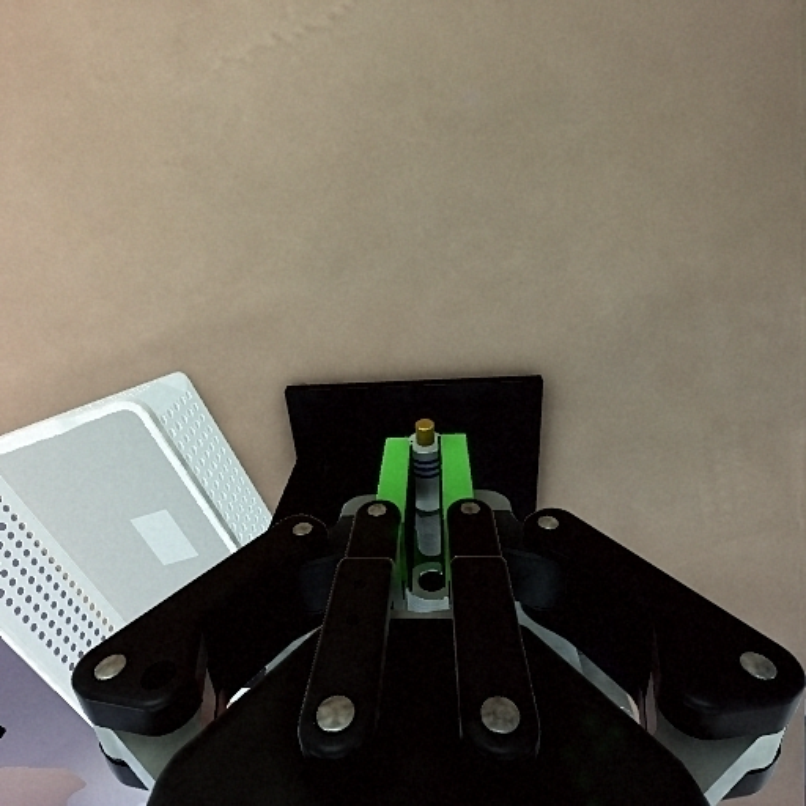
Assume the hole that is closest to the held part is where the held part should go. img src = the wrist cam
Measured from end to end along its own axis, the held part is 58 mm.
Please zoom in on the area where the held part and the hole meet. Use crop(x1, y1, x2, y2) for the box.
crop(350, 460, 550, 660)
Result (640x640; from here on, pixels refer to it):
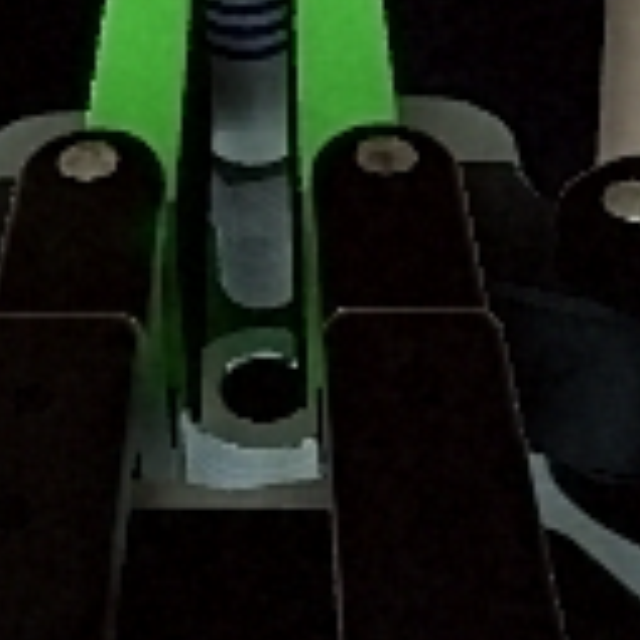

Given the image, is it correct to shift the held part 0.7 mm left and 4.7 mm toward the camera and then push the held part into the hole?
Not yet. Tilt the held part's tail end 8° away from the camera, pivoting on its leading end. Then make that move, and guide it straight in.
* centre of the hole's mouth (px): (263, 386)
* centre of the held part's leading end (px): (262, 277)
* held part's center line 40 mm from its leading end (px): (248, 22)
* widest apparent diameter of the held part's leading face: 84 px
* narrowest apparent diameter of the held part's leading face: 65 px
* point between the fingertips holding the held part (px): (247, 16)
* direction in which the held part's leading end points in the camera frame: [0.07, 0.83, 0.55]
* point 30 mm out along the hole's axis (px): (251, 185)
